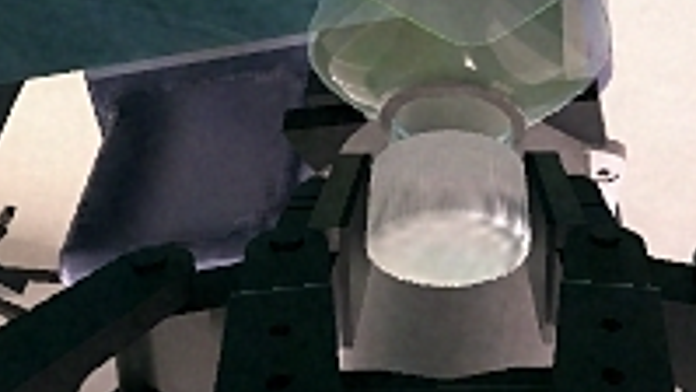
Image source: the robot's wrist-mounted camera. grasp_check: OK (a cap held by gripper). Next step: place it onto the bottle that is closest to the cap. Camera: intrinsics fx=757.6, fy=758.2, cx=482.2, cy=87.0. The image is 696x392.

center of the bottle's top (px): (452, 129)
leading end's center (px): (448, 175)
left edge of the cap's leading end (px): (371, 174)
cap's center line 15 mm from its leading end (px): (448, 240)
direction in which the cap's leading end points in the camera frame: [-0.03, -0.77, 0.64]
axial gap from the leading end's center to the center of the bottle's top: 12 mm
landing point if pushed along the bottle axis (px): (451, 128)
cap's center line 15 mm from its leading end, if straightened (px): (444, 243)
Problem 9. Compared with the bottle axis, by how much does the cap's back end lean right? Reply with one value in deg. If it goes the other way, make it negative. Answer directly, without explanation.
3
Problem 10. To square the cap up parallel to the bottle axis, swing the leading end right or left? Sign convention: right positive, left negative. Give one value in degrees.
3
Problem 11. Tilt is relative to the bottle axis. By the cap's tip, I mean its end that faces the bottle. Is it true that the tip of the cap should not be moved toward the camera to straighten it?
No
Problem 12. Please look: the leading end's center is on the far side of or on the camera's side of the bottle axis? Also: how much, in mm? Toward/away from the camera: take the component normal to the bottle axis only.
0 mm
